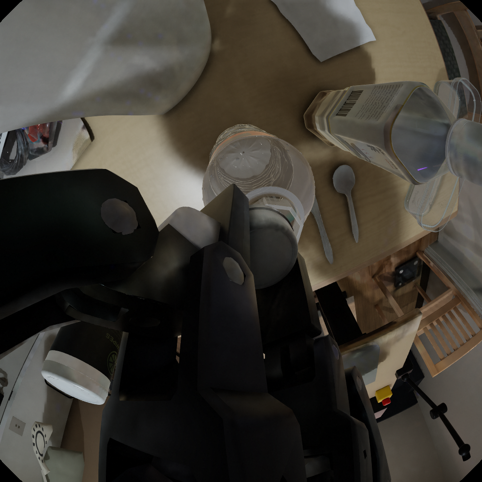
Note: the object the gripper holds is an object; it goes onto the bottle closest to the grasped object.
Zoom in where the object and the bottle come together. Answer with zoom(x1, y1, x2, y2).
zoom(160, 180, 340, 360)
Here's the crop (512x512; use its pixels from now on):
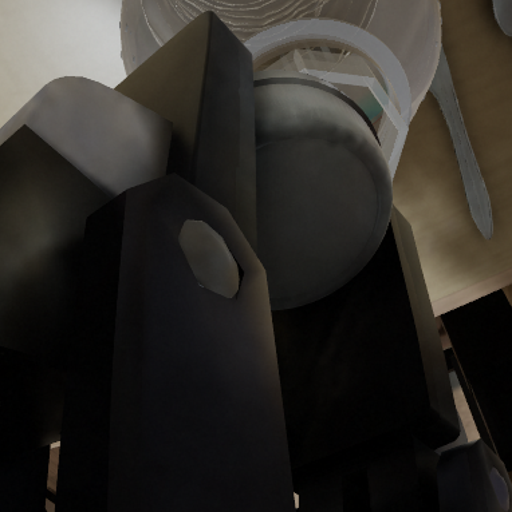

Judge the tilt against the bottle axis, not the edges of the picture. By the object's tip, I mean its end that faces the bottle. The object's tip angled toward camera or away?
away

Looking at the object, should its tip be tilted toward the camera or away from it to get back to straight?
toward

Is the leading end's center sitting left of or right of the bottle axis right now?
Left

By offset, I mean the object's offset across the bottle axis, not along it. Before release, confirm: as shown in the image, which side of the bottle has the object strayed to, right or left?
Left

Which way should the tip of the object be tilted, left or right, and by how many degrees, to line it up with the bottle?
Right, 10 degrees

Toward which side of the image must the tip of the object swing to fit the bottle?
Right
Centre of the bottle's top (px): [321, 150]
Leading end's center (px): [265, 180]
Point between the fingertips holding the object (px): [263, 161]
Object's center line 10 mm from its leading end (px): [287, 218]
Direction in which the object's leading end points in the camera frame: [-0.20, -0.42, 0.88]
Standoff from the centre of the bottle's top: 5.1 mm
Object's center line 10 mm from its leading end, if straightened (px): [274, 227]
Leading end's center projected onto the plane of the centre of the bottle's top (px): [261, 160]
